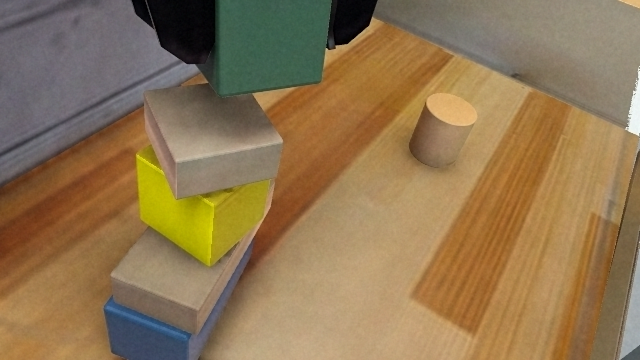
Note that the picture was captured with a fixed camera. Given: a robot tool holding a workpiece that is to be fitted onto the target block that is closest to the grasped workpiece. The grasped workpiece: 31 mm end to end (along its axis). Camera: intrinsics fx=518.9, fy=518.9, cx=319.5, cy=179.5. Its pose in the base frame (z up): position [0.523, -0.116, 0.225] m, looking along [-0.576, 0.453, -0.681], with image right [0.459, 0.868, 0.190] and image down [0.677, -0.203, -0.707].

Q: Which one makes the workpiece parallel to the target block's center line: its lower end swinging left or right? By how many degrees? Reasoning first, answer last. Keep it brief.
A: Lower end at [249, 65]
10 mm back along its center line: [250, 28]
If it were straight, that would be at [253, 30]
The difference has a component of 3.0 px left
At about 4.13 px/mm, that's 3.0 / 4.13 = 0.7 mm
Its top leans asin(0.7 / 10) = 4° that way, so its lower end points right
Final answer: left, 4 degrees
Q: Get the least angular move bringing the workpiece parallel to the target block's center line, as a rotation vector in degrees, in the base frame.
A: [-1, 9, 0]
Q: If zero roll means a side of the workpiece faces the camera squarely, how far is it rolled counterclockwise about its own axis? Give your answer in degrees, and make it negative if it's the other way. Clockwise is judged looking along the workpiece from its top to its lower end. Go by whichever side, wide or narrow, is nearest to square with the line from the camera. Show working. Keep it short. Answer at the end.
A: Across its lower end, its midline runs from [197, 71] to [296, 60]
Square to the camera, that would run from [195, 62] to [302, 68]
So it's rolled about 23° counterclockwise
Final answer: +23
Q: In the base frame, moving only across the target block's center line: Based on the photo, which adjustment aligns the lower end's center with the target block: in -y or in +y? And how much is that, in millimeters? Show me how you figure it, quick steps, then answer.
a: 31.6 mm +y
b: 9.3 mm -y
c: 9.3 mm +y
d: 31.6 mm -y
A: Move right ≈ -8.4 mm, along [0.40, 0.92, 0.00]
Move away from the camera ≈ -4.0 mm, along [-0.92, 0.40, 0.00]
y: -8.4 × 0.92 + -4.0 × 0.4 = -9.3 mm
Final answer: b
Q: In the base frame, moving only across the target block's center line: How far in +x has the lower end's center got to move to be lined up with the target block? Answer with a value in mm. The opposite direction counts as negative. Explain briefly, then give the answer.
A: Move right ≈ -8.4 mm, along [0.40, 0.92, 0.00]
Move away from the camera ≈ -4.0 mm, along [-0.92, 0.40, 0.00]
x: -8.4 × 0.4 + -4.0 × -0.92 = 0.3 mm
Final answer: +0.3
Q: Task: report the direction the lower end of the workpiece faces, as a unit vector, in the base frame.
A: [0.15, 0.01, -0.99]
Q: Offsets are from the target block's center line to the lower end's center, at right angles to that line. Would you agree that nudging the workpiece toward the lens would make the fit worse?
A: No
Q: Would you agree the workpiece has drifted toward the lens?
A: No
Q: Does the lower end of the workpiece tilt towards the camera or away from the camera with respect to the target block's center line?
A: towards
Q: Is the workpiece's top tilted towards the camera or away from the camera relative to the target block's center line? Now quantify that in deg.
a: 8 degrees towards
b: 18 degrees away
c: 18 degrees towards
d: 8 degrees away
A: d
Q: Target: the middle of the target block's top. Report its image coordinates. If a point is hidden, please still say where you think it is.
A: [212, 114]
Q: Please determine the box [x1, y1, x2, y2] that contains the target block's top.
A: [141, 77, 285, 161]
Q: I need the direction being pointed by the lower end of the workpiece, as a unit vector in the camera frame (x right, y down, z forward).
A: [-0.11, 0.80, 0.59]
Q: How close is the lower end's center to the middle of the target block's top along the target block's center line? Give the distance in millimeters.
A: 14.0 mm
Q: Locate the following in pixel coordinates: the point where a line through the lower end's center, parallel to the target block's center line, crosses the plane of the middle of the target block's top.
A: [244, 109]
